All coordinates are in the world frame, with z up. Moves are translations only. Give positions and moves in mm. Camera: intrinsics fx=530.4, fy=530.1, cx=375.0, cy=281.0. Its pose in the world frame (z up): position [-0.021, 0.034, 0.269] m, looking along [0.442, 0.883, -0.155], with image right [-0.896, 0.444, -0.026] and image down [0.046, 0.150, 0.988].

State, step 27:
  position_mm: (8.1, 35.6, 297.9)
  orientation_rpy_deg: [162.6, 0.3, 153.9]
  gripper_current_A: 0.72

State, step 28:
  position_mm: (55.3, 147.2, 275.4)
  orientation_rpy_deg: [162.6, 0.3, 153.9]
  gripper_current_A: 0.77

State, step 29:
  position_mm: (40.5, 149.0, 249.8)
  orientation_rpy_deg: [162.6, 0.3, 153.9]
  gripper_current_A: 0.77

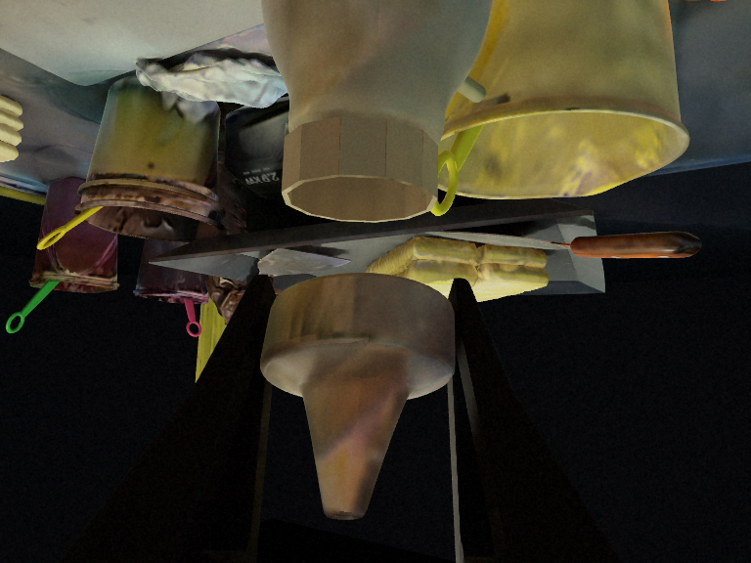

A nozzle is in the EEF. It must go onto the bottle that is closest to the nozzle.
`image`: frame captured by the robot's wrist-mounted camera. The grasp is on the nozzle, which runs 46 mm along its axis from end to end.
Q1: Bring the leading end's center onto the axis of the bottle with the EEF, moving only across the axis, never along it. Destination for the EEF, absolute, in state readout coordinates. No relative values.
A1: (42.0, 148.5, 249.8)
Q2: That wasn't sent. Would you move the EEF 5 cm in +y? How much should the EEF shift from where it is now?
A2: (0.0, 50.0, 0.0)
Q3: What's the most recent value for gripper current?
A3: 0.77 A
